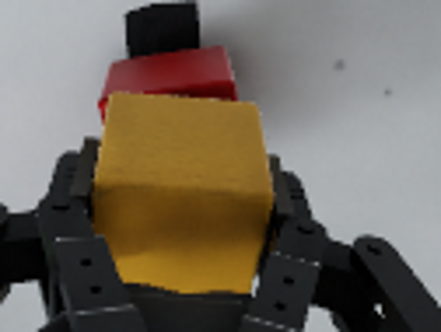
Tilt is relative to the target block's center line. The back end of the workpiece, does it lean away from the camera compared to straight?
Yes
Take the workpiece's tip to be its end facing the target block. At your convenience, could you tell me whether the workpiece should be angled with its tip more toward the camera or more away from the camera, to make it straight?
Away
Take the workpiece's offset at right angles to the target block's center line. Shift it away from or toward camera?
Away
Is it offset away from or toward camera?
Toward
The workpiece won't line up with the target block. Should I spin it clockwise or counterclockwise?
Spin it 13.5° counterclockwise.
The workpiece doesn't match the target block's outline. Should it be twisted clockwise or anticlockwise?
anticlockwise
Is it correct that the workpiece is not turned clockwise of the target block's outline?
No
